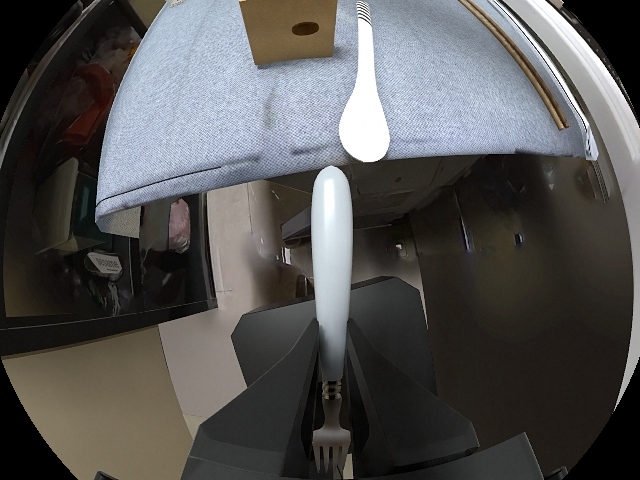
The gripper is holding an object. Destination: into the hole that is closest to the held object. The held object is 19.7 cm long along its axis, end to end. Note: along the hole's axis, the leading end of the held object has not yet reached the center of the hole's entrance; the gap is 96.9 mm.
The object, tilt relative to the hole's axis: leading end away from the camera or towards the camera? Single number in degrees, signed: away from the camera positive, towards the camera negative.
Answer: -10.5
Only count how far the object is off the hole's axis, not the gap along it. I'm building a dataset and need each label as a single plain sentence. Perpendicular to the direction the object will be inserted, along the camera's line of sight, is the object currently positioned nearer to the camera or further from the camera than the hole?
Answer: It is positioned further from the camera.
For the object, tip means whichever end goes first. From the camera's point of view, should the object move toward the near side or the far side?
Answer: Toward the near side.
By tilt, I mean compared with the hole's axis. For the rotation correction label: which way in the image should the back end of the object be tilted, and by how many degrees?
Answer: Right, 7.6°
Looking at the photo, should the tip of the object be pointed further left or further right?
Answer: It should be pointed further left.
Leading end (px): [331, 165]
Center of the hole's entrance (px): [305, 28]
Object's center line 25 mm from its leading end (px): [332, 224]
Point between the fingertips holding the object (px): [332, 327]
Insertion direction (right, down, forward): [-0.13, -0.98, 0.14]
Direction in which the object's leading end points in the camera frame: [-0.01, -1.00, -0.05]
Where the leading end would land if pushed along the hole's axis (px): [307, 39]
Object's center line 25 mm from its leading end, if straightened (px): [339, 222]
